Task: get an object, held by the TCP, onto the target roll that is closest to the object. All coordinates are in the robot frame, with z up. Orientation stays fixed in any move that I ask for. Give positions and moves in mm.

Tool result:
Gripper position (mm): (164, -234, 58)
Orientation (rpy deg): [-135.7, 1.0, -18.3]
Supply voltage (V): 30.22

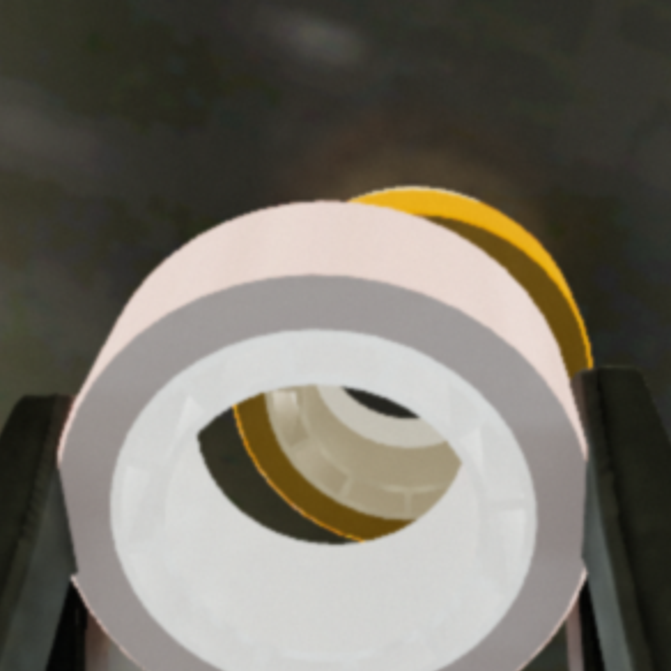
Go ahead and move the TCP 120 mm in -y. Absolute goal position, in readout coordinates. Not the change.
(164, -354, 58)
